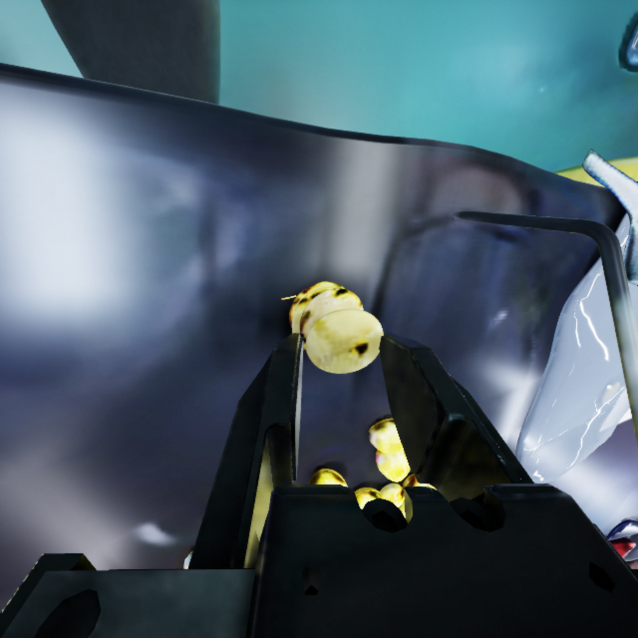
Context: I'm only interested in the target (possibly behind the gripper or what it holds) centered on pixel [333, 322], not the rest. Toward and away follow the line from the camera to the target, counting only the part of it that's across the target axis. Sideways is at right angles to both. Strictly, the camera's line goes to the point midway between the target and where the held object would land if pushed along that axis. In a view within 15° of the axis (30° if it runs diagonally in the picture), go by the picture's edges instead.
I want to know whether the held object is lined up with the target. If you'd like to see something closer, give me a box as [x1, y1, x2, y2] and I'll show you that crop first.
[240, 230, 410, 400]
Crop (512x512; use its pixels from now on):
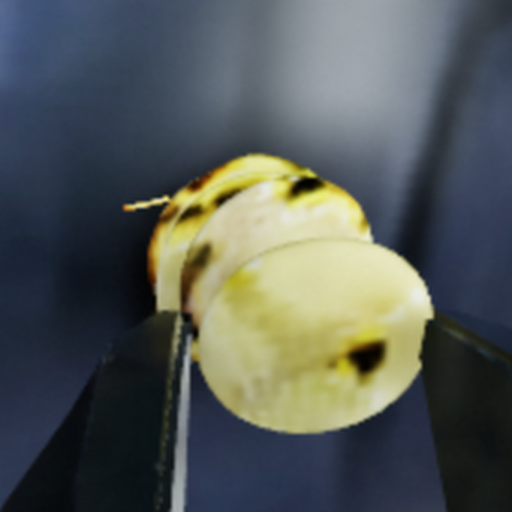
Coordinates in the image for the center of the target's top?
[282, 279]
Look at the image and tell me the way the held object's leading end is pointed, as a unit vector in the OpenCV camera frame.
[-0.12, -0.52, 0.85]
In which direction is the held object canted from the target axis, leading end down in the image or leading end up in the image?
Up
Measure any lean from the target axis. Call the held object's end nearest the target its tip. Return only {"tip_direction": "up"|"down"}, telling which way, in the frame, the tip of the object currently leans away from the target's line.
{"tip_direction": "up"}
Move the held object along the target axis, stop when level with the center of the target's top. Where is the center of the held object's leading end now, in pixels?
[269, 290]
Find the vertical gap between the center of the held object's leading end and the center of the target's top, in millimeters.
16
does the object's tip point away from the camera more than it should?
yes
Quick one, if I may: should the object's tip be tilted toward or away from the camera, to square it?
Toward
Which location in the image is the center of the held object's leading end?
[313, 332]
